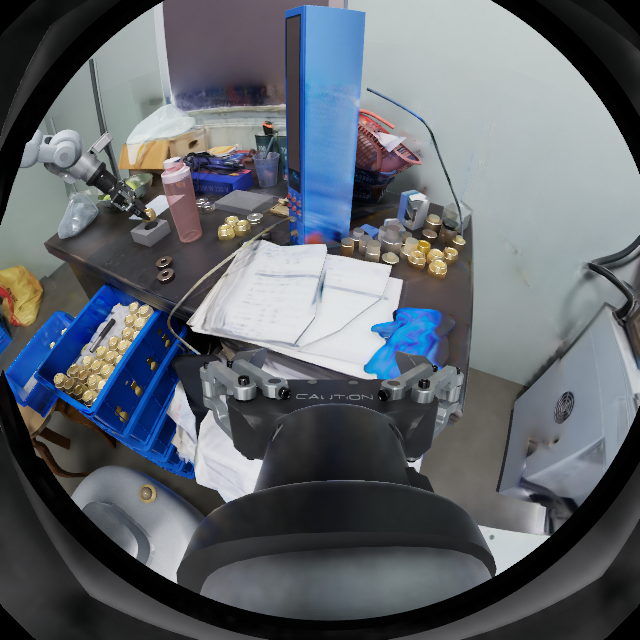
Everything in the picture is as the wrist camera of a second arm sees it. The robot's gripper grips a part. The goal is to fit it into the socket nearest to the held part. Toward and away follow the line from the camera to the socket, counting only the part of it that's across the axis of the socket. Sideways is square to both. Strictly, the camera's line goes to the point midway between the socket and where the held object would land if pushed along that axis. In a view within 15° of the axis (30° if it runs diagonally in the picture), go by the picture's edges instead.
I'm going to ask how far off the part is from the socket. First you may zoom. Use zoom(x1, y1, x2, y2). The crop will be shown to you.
zoom(110, 180, 210, 280)
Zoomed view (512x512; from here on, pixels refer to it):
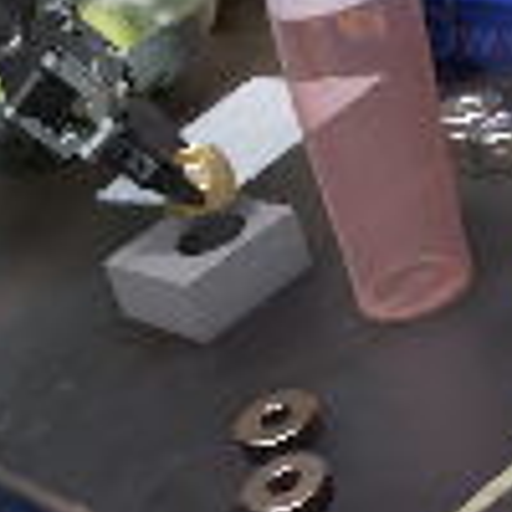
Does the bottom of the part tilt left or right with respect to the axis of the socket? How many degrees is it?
Left, 4 deg
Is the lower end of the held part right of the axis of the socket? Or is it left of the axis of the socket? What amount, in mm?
Unclear from this view: somewhere between 6.0 mm left and 6.0 mm right. I'd look again from closer, or from another side.
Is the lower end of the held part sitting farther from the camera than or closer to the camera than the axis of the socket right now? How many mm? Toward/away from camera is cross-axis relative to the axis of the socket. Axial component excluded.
Can't tell exactly from this view: probably between 6.0 mm closer and 23.0 mm farther. A closer look or another angle would help.
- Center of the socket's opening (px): (211, 234)
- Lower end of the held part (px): (202, 201)
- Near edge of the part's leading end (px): (207, 214)
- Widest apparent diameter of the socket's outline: 77 px
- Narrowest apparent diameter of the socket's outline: 31 px
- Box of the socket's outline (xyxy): [175, 214, 247, 256]
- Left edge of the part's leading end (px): (166, 213)
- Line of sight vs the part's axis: 68 deg
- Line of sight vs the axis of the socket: 66 deg
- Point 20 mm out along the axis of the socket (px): (200, 202)
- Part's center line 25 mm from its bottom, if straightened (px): (188, 160)
